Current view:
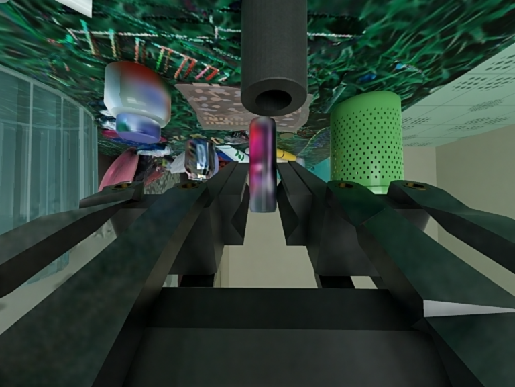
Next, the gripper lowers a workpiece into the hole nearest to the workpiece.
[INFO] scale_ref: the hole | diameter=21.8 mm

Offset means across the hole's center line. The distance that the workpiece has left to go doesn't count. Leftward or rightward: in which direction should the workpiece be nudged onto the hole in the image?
Rightward
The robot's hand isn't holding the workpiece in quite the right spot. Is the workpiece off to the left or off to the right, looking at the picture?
It's off to the left.
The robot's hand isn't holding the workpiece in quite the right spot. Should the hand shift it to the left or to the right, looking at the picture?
It should shift it to the right.
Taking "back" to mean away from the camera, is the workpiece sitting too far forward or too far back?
too far back
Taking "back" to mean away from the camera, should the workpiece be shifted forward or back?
forward
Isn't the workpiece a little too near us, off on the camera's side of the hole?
No
